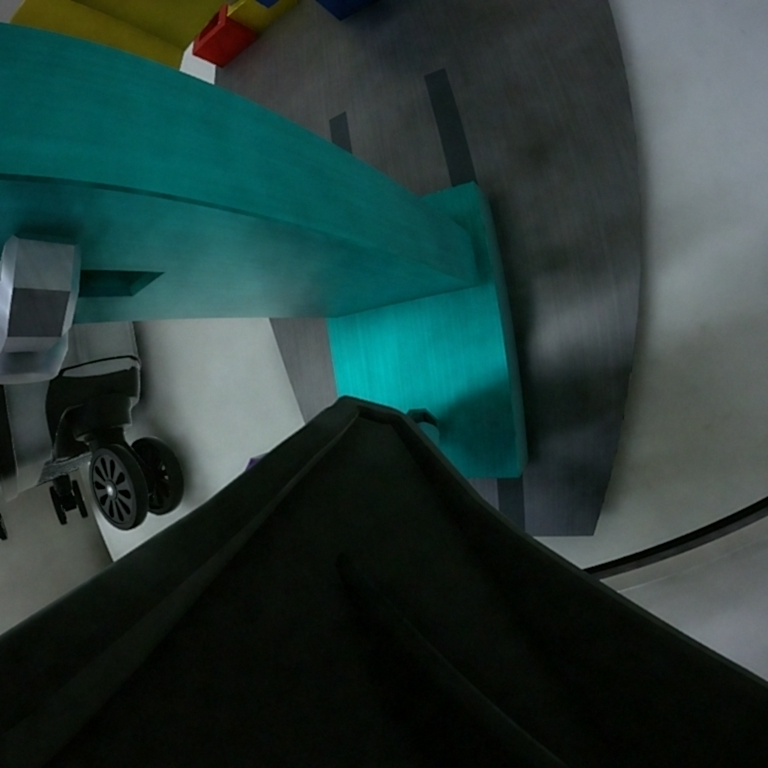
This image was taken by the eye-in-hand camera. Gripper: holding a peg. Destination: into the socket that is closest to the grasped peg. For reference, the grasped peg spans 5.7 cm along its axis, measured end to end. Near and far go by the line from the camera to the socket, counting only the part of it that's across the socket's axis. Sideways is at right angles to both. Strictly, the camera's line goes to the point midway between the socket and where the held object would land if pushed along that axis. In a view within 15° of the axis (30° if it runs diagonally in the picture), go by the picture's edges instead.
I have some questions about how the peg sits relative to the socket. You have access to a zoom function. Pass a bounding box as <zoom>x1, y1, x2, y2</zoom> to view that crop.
<zoom>380, 380, 480, 480</zoom>
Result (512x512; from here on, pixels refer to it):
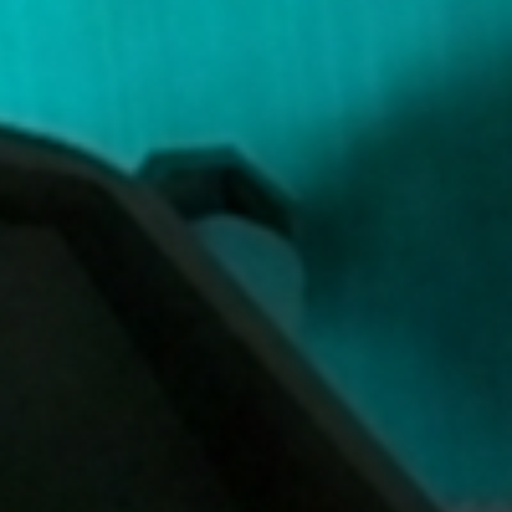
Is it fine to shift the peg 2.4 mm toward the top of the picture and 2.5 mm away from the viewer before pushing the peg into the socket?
Yes. It's already straight, so go ahead.
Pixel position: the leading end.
(259, 276)
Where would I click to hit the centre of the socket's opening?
(204, 255)
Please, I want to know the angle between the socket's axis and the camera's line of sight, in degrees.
29 deg
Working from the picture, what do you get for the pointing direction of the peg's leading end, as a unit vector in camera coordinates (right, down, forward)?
[0.49, -0.11, 0.86]
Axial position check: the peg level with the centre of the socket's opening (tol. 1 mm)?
yes
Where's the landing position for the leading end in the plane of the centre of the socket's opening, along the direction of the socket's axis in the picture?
(264, 273)
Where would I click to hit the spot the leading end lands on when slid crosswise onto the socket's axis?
(199, 258)
